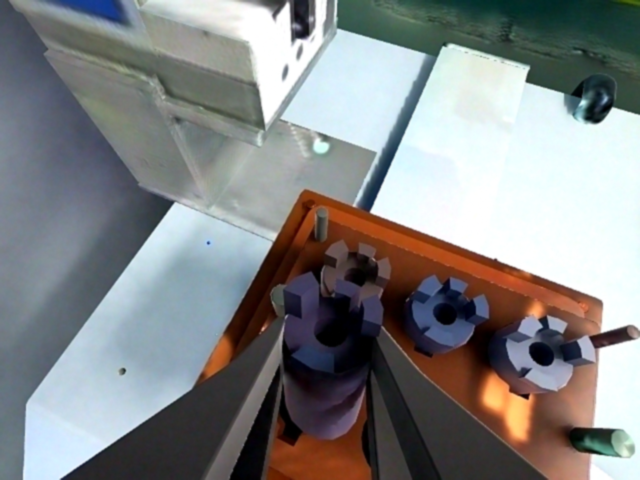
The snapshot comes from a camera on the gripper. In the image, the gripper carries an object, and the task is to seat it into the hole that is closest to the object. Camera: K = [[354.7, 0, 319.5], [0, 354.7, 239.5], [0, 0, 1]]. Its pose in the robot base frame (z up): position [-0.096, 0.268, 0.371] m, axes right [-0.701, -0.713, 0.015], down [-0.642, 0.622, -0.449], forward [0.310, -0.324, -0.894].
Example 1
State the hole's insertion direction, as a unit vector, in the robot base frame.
[0.00, 0.00, -1.00]
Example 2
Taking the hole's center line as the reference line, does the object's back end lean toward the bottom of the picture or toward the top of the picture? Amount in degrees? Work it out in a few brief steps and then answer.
Lower end at [323, 401]
50 mm back along its center line: [327, 333]
If it were straight, that would be at [327, 393]
The difference has a component of 61.6 px toward the top of the picture
At about 3.67 px/mm, that's 61.6 / 3.67 = 16.8 mm
Its back end leans asin(16.8 / 50) = 20° that way, so its lower end points toward the bottom of the picture
Final answer: Up, 20°
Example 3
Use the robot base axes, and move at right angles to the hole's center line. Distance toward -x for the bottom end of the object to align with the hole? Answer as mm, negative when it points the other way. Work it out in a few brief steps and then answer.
Move to the right ≈ -8.7 mm, along [-0.70, -0.71, 0.00]
Move toward the bottom of the picture ≈ -0.5 mm, along [-0.71, 0.70, 0.00]
x: -8.7 × -0.7 + -0.5 × -0.71 = 6.4 mm
Final answer: -6.4
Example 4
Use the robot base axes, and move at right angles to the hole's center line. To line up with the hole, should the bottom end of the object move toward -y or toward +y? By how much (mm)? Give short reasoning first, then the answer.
Move to the right ≈ -8.7 mm, along [-0.70, -0.71, 0.00]
Move toward the bottom of the picture ≈ -0.5 mm, along [-0.71, 0.70, 0.00]
y: -8.7 × -0.71 + -0.5 × 0.7 = 5.8 mm
Final answer: +y, 5.8 mm
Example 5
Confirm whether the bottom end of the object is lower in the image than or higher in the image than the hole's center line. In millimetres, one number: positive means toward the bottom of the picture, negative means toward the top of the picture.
0.5
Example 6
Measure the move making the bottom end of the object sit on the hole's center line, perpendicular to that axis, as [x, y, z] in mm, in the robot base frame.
[6.4, 5.8, 0.0]
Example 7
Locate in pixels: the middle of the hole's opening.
[301, 401]
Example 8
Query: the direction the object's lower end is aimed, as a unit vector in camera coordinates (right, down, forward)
[-0.02, 0.72, 0.69]
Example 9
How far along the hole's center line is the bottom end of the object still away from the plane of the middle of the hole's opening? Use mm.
Hard to tell when looking along the axis: probably 6 to 23 mm. A side view would help.
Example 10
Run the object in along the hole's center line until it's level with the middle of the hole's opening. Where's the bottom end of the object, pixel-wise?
[322, 402]
